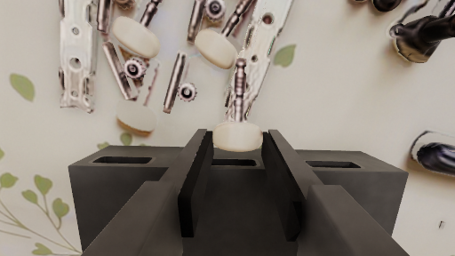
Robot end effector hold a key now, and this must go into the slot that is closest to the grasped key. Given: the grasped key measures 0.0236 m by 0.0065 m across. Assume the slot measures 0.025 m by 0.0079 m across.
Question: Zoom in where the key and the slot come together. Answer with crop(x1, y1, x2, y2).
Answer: crop(150, 40, 300, 190)
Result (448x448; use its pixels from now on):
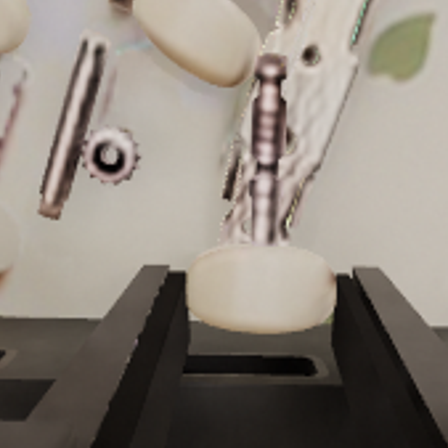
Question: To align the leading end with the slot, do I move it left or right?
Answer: left
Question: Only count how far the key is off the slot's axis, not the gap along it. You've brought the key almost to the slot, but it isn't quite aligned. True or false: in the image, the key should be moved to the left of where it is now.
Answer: True
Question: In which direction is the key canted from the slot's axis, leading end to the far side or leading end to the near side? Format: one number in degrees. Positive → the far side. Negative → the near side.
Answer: -6
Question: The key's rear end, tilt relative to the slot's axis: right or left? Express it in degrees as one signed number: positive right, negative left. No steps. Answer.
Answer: -1
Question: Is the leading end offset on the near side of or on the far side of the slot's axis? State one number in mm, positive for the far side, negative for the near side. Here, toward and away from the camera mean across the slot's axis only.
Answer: -0.4
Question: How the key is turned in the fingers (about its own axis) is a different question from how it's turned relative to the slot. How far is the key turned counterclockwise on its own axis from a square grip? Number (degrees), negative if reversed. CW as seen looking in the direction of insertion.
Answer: 1
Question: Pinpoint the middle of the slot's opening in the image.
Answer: (238, 364)
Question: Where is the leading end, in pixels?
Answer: (258, 330)
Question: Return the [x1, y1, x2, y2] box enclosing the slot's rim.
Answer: [158, 353, 320, 376]
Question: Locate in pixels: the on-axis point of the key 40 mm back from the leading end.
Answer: (268, 69)
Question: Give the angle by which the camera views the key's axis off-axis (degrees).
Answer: 76°
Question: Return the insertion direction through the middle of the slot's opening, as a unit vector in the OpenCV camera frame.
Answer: [-0.03, 0.98, 0.21]
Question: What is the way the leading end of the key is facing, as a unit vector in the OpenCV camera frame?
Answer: [-0.03, 0.99, 0.12]
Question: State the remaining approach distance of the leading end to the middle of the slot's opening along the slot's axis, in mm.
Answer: 6.1 mm
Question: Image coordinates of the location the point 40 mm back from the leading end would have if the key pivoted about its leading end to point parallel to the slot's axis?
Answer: (271, 63)
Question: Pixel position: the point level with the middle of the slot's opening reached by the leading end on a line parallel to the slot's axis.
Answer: (257, 366)
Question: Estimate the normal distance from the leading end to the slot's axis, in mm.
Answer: 3.0 mm
